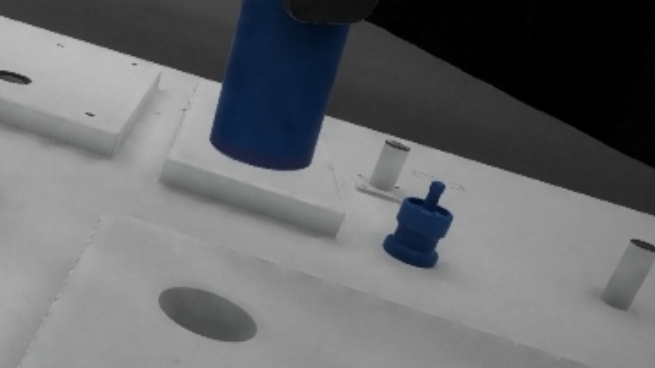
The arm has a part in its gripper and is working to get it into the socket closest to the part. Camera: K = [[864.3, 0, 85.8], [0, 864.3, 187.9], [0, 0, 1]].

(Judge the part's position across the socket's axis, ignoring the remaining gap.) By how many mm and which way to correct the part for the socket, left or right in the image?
0.9 mm right

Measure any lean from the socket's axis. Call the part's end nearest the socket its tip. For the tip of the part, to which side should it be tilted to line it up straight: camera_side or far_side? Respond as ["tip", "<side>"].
["tip", "camera_side"]

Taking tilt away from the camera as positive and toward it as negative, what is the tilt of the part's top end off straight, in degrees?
-1.9°

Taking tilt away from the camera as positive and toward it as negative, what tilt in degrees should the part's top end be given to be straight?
+1.9°

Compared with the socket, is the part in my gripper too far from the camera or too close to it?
It's too far from the camera.

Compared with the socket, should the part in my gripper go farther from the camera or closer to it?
It should go closer to the camera.

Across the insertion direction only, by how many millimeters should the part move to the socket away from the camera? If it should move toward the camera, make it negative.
-1.4 mm

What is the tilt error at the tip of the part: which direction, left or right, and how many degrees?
Right, 4.5°

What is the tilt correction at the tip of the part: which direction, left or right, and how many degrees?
Left, 4.5°

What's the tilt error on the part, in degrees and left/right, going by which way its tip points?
4.5° right
